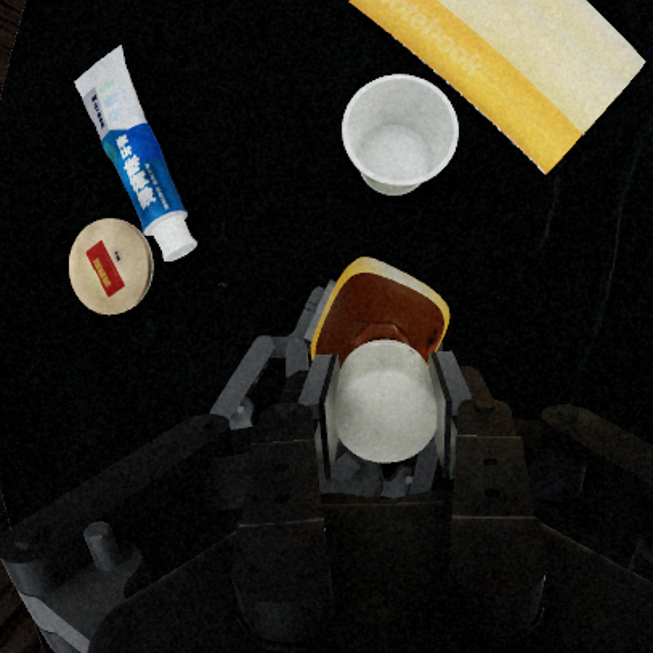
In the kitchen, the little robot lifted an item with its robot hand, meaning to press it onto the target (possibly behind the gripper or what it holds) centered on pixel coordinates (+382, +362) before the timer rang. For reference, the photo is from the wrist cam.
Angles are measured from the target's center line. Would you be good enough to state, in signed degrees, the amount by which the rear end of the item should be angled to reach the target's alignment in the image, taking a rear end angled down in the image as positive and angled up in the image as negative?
-8°

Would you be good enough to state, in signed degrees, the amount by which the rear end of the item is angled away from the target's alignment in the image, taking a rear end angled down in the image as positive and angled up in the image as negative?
+8°

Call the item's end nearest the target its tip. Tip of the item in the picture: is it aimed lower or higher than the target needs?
higher
